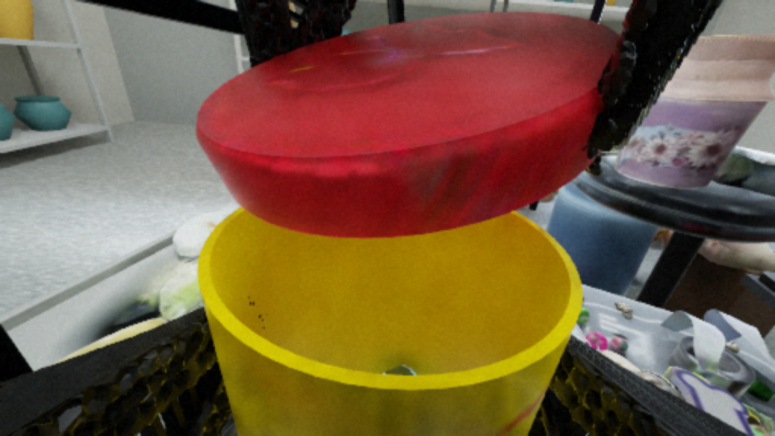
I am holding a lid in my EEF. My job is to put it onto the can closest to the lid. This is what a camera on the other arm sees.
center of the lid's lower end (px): (401,113)
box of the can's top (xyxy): [197, 176, 582, 390]
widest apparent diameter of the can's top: 386 px
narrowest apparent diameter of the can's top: 207 px
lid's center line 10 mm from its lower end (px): (395,71)
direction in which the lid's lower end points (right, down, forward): [0.16, 0.75, 0.65]
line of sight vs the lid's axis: 68 deg
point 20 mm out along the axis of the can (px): (399,150)
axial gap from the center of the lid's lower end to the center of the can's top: 25.9 mm
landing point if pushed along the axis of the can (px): (393,207)
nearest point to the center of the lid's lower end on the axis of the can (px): (401,122)
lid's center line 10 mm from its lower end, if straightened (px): (405,69)

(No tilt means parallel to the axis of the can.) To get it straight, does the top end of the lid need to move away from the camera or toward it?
Away

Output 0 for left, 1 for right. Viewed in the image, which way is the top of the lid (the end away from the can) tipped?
0

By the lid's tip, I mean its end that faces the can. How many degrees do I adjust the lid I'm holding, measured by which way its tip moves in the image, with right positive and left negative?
-12°

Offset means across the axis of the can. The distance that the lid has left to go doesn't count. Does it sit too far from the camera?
Yes.
